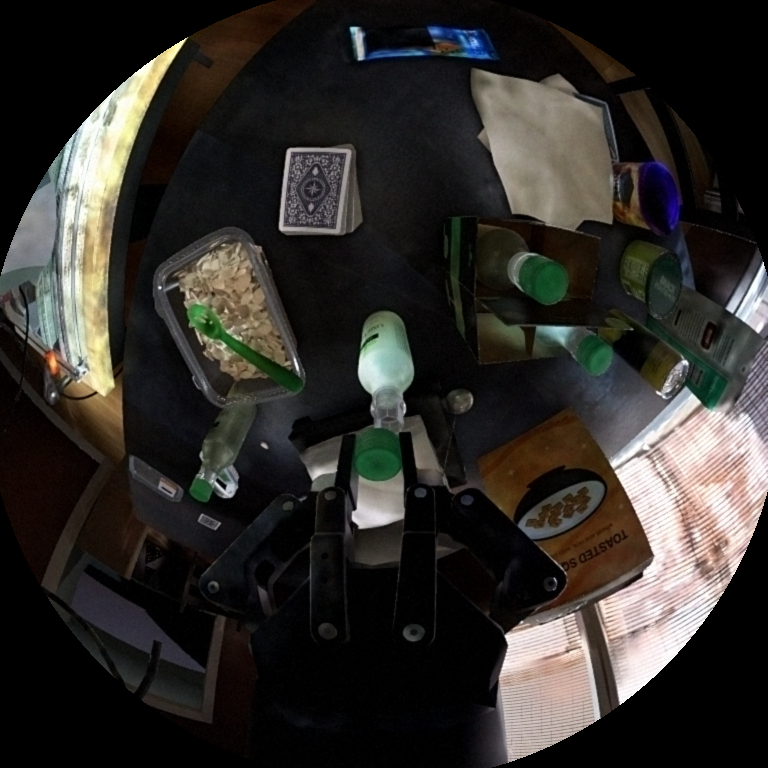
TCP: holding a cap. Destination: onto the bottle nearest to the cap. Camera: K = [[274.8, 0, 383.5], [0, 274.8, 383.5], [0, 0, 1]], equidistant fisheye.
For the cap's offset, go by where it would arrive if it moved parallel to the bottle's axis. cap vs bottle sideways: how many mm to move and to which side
6.9 mm, right
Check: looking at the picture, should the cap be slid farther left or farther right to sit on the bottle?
Farther right
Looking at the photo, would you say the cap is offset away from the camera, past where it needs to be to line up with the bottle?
No
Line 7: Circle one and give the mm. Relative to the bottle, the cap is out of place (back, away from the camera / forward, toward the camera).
Forward, toward the camera, 12.9 mm
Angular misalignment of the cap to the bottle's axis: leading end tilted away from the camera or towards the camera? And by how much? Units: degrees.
away, 9.4°
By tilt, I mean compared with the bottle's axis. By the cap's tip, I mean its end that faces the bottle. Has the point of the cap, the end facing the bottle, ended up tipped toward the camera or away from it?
Away from it
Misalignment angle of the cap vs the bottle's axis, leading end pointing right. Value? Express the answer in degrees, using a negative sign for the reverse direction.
0.6
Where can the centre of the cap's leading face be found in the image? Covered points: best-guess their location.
(378, 444)
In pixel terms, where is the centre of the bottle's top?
(388, 426)
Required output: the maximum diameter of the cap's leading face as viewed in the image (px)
44 px
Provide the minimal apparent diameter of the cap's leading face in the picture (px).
35 px
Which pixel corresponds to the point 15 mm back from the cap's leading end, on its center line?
(377, 462)
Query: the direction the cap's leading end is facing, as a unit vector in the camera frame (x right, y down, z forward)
[-0.01, -0.43, 0.90]
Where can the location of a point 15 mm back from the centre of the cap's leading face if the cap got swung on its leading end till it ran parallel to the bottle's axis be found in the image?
(378, 465)
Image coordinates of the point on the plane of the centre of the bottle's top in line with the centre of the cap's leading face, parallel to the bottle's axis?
(377, 412)
